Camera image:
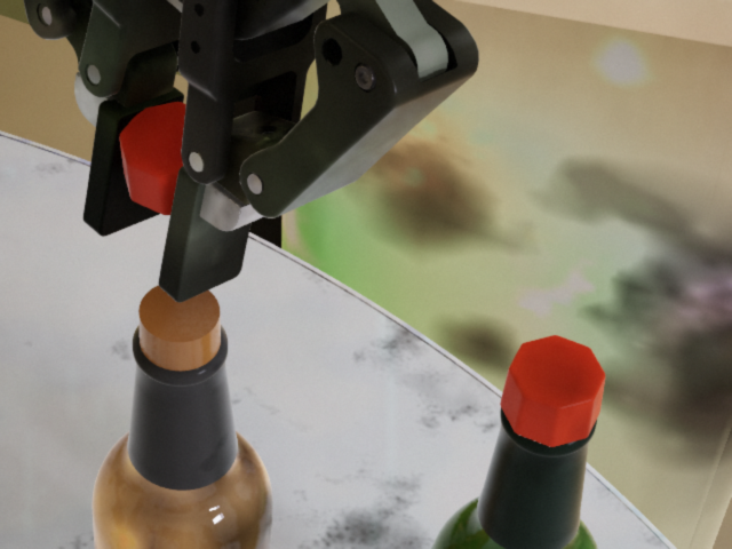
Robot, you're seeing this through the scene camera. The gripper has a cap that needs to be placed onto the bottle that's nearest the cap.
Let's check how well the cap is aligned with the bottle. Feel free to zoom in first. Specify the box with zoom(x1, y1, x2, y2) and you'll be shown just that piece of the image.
zoom(20, 110, 370, 460)
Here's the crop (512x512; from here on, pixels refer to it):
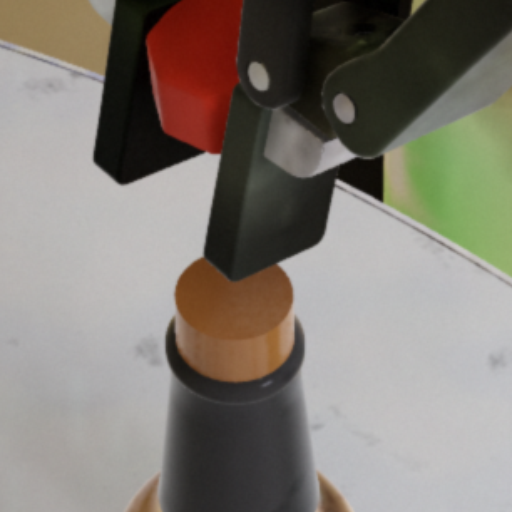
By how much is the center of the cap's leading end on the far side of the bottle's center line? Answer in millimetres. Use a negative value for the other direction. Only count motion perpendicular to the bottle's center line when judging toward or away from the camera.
11.4
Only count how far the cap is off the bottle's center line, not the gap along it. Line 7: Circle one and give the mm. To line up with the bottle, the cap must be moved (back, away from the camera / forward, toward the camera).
Forward, toward the camera, 11.4 mm
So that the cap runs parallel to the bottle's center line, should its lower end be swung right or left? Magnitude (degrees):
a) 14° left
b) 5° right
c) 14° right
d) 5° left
d
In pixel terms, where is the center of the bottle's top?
(234, 294)
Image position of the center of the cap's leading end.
(228, 96)
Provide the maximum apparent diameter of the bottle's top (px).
119 px
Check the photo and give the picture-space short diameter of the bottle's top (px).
91 px
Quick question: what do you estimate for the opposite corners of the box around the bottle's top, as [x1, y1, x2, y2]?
[174, 249, 293, 340]
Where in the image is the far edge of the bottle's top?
(233, 249)
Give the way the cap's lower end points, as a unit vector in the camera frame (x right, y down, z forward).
[0.02, 0.61, 0.79]
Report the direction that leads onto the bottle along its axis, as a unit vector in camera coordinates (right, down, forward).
[-0.06, 0.67, 0.74]
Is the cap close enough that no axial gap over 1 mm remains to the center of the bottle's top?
No
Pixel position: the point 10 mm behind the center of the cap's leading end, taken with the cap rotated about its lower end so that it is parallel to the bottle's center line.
(227, 52)
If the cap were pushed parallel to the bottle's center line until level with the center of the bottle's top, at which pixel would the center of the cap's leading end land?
(229, 243)
